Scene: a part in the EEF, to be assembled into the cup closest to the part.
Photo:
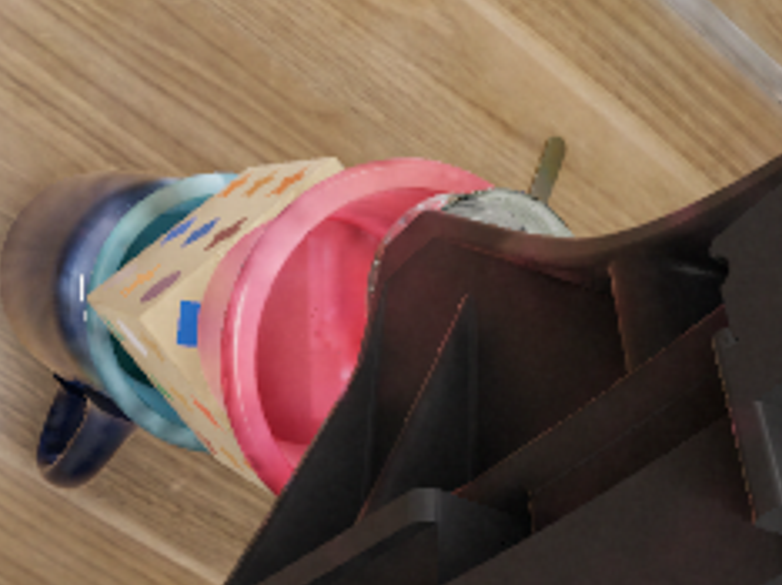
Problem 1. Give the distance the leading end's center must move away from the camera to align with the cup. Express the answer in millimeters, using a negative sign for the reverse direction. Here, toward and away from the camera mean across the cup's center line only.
-3.8
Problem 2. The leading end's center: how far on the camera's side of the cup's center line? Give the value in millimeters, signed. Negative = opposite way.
-3.8
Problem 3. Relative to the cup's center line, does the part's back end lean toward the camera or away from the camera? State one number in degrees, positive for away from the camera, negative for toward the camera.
0
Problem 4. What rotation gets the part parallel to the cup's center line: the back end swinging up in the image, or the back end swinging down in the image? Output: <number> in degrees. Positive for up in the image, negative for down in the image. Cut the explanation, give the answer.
0
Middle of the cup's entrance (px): (414, 353)
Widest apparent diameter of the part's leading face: 204 px
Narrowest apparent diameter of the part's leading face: 177 px
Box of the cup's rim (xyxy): [256, 188, 553, 513]
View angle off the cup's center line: 29°
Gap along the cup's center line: 4.0 mm
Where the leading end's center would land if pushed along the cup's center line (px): (443, 294)
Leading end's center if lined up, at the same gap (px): (425, 356)
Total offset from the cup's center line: 12.1 mm
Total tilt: 0°
